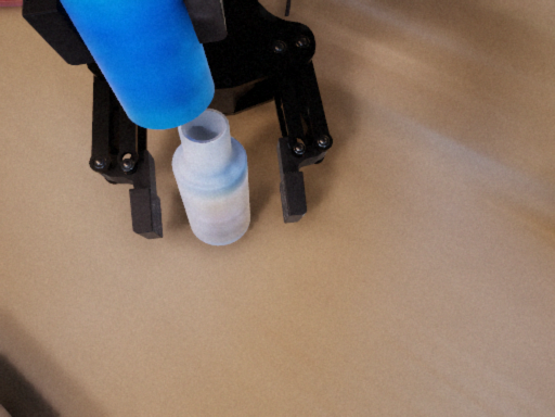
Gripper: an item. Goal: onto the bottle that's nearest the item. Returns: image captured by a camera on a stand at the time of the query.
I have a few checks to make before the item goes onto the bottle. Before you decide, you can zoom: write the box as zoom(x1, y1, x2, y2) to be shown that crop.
zoom(60, 0, 300, 240)
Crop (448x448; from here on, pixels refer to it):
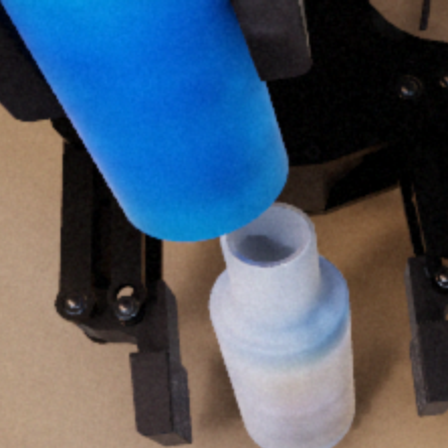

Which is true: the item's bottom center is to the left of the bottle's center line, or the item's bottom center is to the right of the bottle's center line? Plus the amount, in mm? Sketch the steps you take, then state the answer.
Bottom at (204, 177), bottle at (268, 235)
Gap along the axis ≈ 13.8 mm
Pushed straight on, it lands at (221, 241)
Its miss has a component of 47.1 px to the left
Scale that way ≈ 6.0 px/mm
Offset = 47.1 / 6.0 = 7.8 mm
Final answer: 7.8 mm left

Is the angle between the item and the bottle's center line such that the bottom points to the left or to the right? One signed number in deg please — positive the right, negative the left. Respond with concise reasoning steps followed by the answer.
Bottom at (204, 177)
20 mm back along its center line: (153, 59)
If it were straight, that would be at (173, 57)
The difference has a component of 20.2 px to the left
At about 7.95 px/mm, that's 20.2 / 7.95 = 2.5 mm
Its tail end leans asin(2.5 / 20) = 7° that way, so its bottom points to the right
Final answer: 7
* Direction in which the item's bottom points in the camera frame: [0.10, 0.52, 0.85]
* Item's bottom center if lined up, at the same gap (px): (256, 172)
